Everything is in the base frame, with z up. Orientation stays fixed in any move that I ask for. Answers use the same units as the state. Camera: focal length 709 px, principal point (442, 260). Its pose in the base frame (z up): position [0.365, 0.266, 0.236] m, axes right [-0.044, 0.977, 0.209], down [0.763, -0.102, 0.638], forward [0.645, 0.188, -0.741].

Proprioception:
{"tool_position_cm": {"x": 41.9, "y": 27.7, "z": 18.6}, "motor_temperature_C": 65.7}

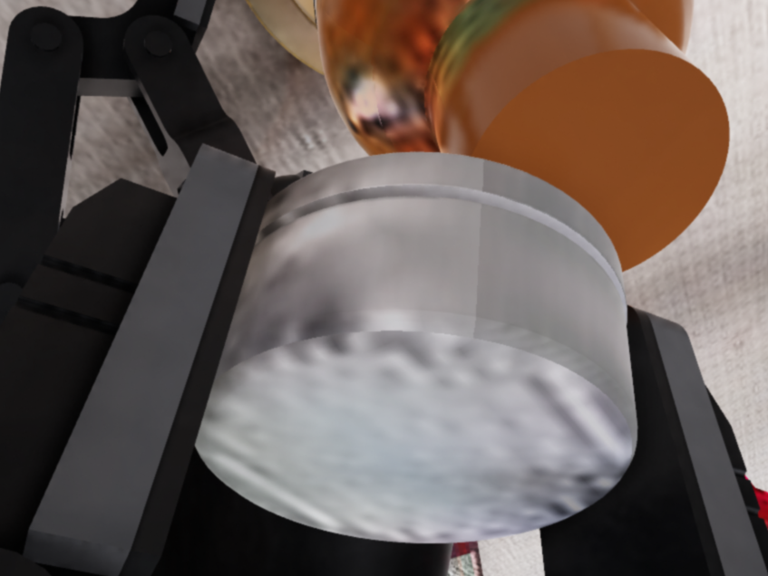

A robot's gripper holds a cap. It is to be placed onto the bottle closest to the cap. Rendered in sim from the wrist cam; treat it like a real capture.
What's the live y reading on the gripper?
27.7
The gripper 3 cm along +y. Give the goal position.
{"x": 41.9, "y": 30.7, "z": 18.6}
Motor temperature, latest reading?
65.7 C
